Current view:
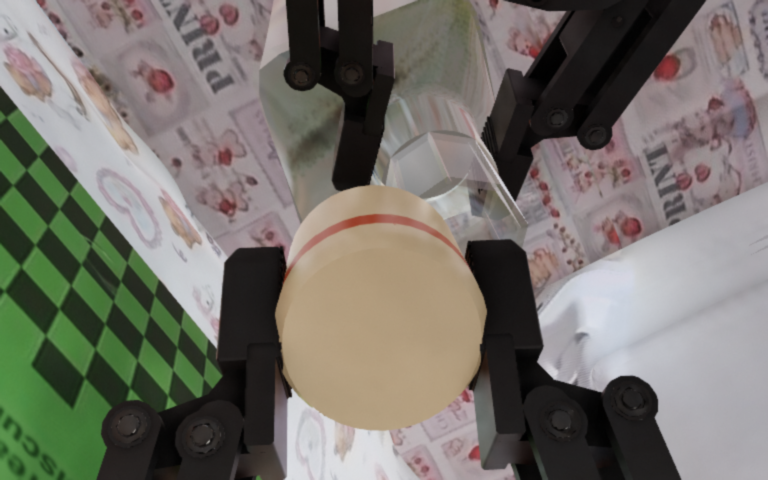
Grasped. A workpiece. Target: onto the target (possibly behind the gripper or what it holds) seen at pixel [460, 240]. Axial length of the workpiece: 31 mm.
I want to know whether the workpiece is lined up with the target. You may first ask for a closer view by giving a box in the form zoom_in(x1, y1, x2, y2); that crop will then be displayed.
zoom_in(100, 10, 570, 480)
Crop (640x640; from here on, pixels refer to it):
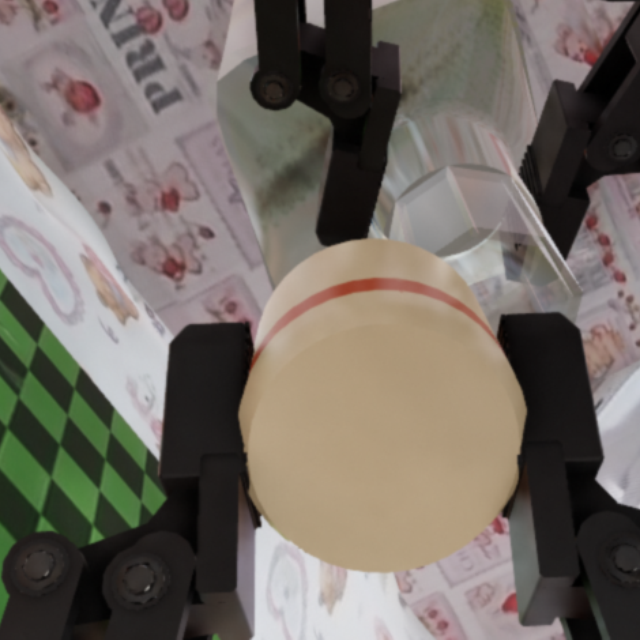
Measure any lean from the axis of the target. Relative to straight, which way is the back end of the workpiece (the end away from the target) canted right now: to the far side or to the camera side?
Camera side
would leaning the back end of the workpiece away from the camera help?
yes
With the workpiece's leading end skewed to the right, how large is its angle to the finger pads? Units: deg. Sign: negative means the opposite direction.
0
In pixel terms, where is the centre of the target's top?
(490, 313)
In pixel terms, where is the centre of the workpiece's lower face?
(372, 351)
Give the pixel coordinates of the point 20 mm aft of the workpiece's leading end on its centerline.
(379, 410)
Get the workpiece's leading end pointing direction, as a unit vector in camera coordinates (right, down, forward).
[-0.05, -0.30, 0.95]
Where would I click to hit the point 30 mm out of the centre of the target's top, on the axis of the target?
(534, 425)
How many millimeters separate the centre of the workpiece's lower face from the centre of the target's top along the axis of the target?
3 mm
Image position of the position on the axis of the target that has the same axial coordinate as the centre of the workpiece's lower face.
(494, 324)
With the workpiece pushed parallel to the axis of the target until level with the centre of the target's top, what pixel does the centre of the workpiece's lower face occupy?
(370, 340)
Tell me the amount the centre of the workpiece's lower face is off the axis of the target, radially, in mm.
16
